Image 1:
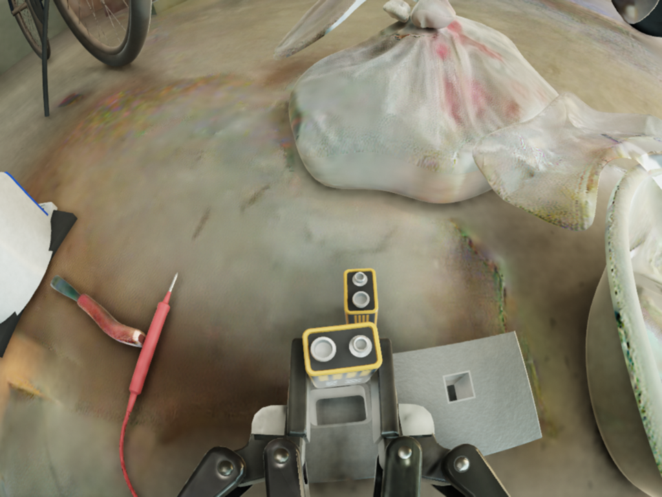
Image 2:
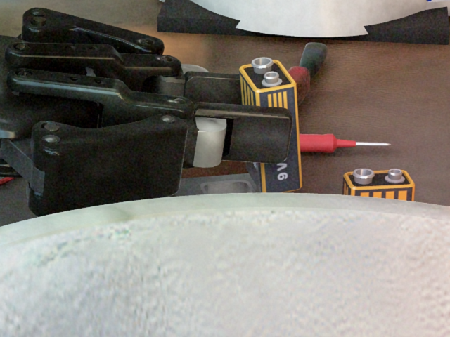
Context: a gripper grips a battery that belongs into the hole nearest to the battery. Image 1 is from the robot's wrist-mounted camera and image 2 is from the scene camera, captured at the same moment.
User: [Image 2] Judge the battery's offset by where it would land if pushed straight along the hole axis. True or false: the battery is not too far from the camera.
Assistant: False
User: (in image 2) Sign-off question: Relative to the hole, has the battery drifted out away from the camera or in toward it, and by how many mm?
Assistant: Out away from the camera, 1.1 mm
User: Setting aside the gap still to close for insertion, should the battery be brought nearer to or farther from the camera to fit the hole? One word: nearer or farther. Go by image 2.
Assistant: nearer
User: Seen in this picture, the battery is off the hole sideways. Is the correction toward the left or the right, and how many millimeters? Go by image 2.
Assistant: Toward the left, 16.6 mm
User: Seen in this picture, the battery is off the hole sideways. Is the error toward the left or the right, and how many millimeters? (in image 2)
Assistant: Toward the right, 16.6 mm
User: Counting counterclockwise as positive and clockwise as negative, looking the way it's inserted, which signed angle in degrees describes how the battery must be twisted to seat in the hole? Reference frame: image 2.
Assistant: -2°
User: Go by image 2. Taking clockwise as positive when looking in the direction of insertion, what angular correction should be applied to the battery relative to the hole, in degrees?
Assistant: 2°
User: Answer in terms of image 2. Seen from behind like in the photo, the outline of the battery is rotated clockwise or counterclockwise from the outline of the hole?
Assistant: counterclockwise
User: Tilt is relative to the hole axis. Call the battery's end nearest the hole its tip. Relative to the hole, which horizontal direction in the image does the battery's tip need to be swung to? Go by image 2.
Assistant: Left
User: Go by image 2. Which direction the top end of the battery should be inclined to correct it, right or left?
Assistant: It should be inclined to the right.
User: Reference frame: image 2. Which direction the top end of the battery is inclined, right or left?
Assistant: It is inclined to the left.
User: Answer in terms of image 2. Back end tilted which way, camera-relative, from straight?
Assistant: Toward the camera.
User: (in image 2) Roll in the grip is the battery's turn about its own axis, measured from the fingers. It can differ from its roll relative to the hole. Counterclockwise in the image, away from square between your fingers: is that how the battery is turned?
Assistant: Yes
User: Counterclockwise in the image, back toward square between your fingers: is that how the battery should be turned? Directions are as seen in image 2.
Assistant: No
